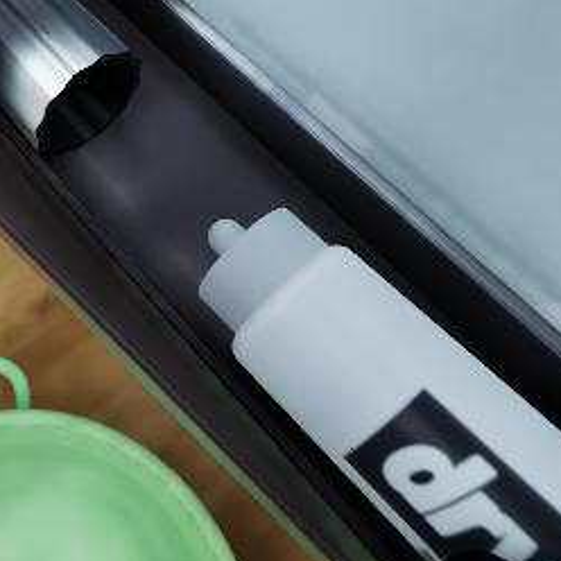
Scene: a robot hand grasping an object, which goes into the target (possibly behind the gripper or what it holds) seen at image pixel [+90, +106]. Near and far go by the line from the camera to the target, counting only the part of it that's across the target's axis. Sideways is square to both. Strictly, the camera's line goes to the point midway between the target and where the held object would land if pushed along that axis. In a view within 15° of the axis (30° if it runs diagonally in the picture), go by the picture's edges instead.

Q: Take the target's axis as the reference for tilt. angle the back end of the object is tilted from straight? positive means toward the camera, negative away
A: +5.8°

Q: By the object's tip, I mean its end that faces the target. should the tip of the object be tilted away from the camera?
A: no

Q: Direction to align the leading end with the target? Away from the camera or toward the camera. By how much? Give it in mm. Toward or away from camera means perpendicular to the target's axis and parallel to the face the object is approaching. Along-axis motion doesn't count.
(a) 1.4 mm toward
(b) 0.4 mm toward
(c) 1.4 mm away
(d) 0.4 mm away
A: c

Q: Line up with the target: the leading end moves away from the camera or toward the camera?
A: Away

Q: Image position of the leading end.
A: (213, 224)

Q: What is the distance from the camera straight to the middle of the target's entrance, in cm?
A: 8.2 cm

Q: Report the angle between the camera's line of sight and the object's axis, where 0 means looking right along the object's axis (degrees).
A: 73.9°

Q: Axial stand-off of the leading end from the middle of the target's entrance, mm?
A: 23.7 mm

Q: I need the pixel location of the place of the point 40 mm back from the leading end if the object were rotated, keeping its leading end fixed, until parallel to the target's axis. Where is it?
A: (486, 509)

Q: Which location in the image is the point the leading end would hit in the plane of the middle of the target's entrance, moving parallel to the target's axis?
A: (91, 97)
